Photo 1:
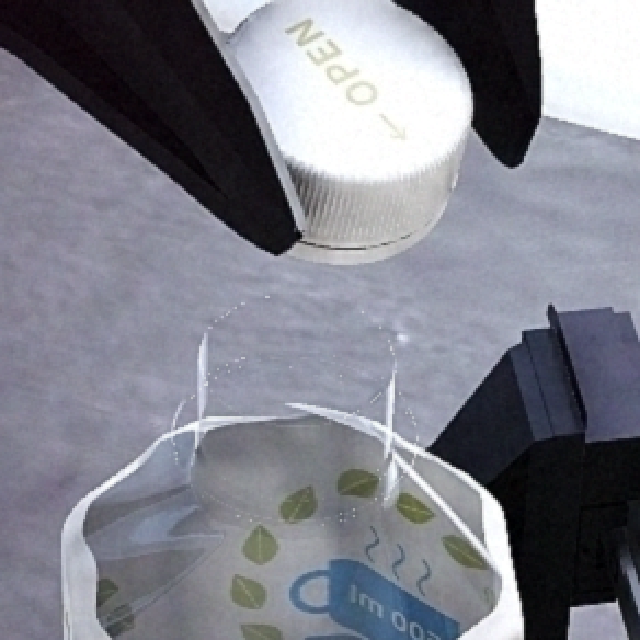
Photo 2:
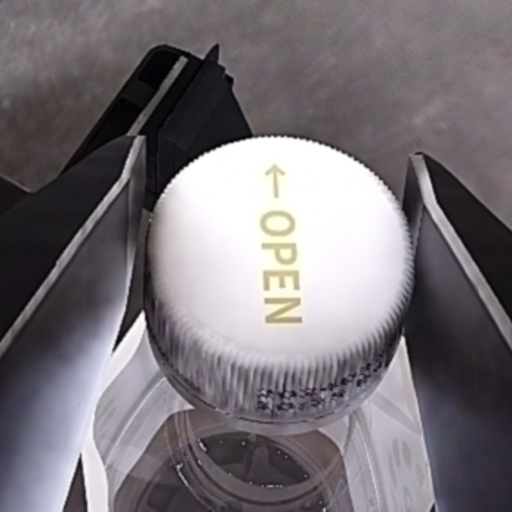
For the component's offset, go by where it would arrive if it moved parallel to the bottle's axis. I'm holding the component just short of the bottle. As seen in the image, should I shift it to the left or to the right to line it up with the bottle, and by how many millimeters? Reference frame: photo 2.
To the right, 2 mm
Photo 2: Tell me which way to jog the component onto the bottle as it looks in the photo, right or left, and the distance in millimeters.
Right, 2 millimeters
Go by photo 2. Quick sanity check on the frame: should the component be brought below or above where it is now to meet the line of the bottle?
Below
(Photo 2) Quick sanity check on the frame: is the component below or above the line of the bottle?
Above
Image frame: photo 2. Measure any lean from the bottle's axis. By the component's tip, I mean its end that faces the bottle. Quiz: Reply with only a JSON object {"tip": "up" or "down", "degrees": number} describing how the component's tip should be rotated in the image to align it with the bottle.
{"tip": "up", "degrees": 14}
